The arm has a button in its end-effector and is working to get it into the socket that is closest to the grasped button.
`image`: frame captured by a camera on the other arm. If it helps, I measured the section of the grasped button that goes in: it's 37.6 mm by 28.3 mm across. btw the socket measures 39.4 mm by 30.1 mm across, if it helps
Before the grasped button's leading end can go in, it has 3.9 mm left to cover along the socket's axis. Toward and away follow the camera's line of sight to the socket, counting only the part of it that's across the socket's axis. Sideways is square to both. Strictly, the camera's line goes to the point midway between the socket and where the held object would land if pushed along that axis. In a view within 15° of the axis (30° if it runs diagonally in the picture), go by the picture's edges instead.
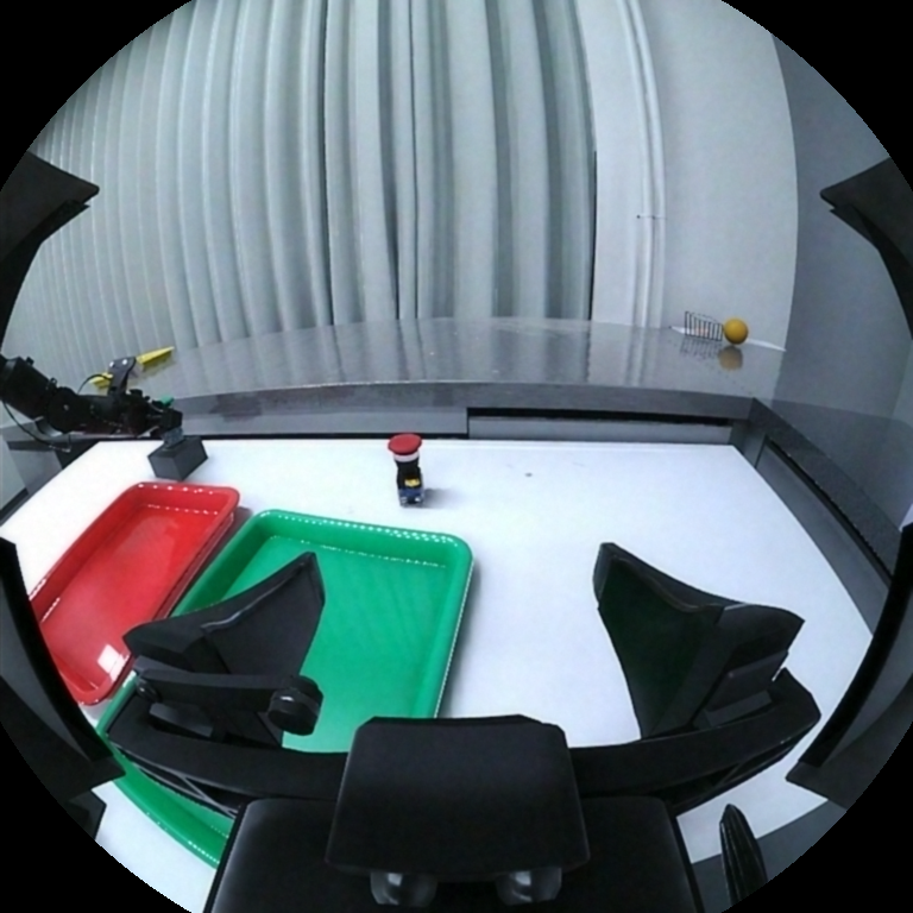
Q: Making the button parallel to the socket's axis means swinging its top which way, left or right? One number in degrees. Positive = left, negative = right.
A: 6

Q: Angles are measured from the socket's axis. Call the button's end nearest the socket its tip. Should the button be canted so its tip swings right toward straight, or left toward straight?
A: Right

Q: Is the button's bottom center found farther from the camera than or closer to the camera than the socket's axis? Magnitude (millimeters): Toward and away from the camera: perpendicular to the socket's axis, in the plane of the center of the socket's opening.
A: Unclear from this view: probably between 4 mm farther and 32 mm farther. I'd look again from closer, or from another side.

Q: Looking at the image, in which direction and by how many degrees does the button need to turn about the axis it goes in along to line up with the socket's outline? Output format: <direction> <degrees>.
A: counterclockwise 13

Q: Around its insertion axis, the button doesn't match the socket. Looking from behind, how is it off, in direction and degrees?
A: Clockwise by 13°

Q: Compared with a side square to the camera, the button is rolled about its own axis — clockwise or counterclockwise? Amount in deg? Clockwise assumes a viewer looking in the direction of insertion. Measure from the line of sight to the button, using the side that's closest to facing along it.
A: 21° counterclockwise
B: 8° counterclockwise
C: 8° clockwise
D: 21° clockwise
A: A

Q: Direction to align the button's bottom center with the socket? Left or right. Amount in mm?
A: right, 2 mm

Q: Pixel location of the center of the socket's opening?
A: (175, 444)

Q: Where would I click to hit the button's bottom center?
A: (173, 441)

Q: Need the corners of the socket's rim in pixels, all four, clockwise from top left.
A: (163, 449), (178, 438), (188, 438), (173, 450)

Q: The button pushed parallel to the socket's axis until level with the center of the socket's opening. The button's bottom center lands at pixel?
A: (174, 443)

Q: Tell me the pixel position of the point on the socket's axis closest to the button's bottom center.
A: (175, 441)
